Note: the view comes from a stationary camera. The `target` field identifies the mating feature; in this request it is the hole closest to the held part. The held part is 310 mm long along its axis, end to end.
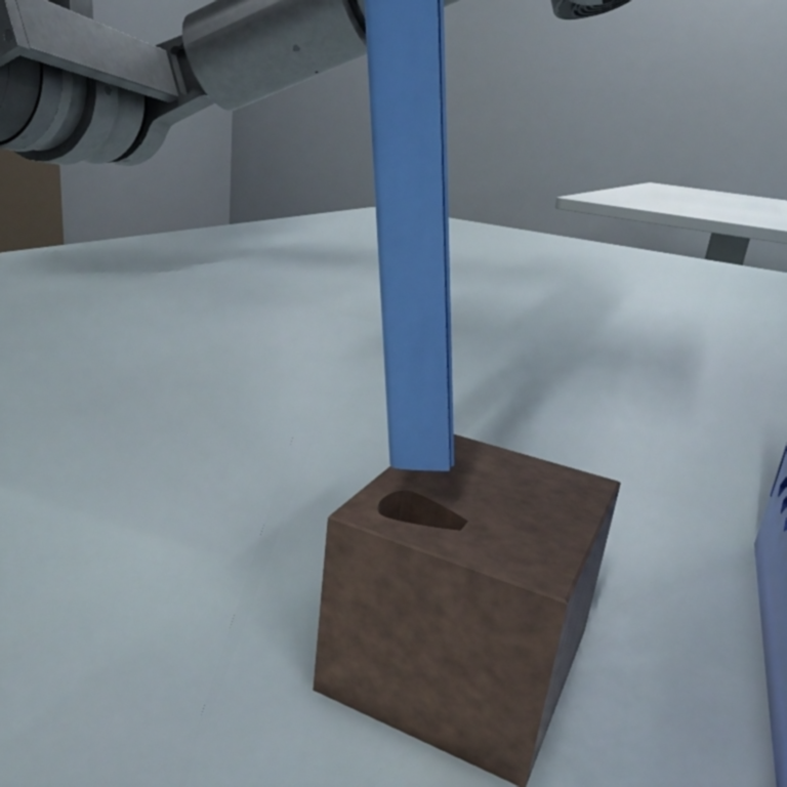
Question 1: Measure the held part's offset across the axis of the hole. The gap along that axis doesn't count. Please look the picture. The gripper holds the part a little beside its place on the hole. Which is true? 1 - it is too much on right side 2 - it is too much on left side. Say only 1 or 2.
2

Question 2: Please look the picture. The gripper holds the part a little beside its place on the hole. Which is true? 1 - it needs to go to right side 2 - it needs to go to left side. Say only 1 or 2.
1

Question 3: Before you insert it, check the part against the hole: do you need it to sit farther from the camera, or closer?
Closer

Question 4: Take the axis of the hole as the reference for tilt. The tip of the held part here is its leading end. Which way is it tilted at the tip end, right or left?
right
